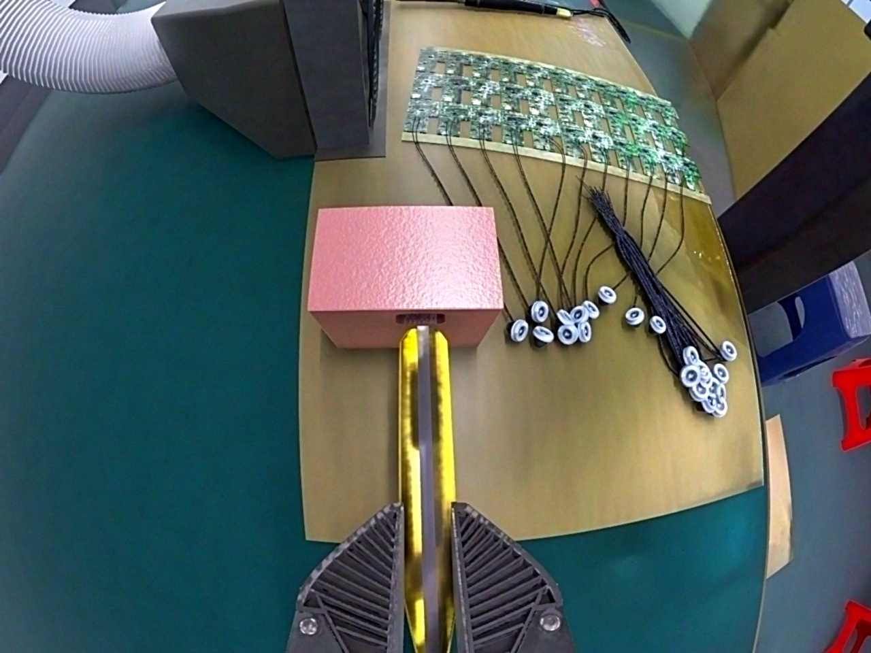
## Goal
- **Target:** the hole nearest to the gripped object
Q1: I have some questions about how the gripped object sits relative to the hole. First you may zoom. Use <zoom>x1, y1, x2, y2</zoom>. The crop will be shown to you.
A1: <zoom>290, 240, 550, 500</zoom>
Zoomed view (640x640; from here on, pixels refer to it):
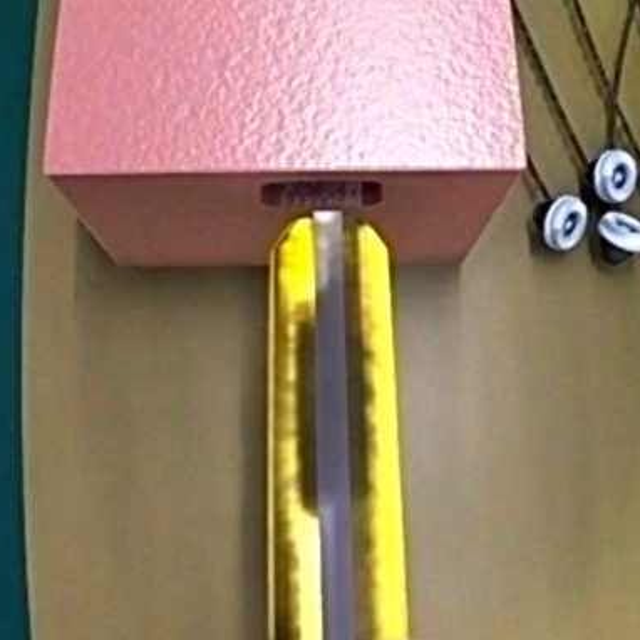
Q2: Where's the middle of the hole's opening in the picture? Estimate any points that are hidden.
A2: (321, 194)
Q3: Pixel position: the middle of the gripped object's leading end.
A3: (328, 230)
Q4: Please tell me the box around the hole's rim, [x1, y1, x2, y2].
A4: [258, 180, 385, 206]
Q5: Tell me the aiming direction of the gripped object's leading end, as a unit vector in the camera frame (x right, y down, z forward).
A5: [-0.03, -0.85, 0.53]
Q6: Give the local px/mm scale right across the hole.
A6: 5.8
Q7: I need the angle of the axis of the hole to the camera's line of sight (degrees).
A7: 72 degrees
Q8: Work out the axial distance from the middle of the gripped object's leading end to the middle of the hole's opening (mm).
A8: 8.0 mm
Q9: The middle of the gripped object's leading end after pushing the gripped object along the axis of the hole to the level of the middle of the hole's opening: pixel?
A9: (327, 184)
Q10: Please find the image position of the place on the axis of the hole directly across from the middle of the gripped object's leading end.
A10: (322, 238)
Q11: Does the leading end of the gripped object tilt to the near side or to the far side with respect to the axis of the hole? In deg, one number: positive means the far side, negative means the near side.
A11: +15
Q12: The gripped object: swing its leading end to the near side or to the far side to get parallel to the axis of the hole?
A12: Near side
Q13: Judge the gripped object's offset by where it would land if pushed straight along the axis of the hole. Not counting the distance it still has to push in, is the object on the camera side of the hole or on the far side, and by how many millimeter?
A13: On the camera side, 5.0 mm.
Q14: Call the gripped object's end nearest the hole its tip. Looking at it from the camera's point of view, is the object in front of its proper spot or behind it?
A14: front
